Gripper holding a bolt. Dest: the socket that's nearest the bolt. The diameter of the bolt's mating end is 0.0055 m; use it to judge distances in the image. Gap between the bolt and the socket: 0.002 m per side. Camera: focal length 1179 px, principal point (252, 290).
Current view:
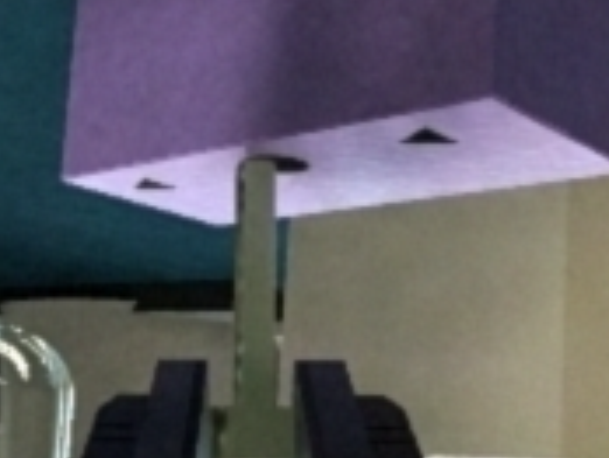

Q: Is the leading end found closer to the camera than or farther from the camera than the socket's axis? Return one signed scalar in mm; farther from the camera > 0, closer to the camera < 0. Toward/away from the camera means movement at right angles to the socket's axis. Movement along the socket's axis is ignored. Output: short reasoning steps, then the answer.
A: Leading end at (256, 164), socket at (276, 164)
Gap along the axis ≈ 0.9 mm
Pushed straight in, it lands at (256, 157)
Its miss has a component of 5.2 px closer to the camera
Scale that way ≈ 1.87 px/mm
Offset = 5.2 / 1.87 = 2.8 mm
Final answer: -2.8
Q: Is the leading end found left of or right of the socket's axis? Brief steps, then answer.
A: Leading end at (256, 164), socket at (276, 164)
Gap along the axis ≈ 0.9 mm
Pushed straight in, it lands at (256, 157)
Its miss has a component of 20.1 px left
Scale that way ≈ 7.09 px/mm
Offset = 20.1 / 7.09 = 2.8 mm
Final answer: left
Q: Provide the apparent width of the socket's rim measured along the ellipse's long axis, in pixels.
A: 67 px
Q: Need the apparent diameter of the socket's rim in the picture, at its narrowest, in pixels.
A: 18 px
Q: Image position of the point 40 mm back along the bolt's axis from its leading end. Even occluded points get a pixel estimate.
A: (252, 452)
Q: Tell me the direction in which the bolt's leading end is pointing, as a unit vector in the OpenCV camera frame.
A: [0.01, -0.98, 0.19]
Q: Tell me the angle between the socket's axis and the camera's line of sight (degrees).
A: 75°
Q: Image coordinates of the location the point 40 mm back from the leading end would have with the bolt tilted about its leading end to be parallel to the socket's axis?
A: (236, 451)
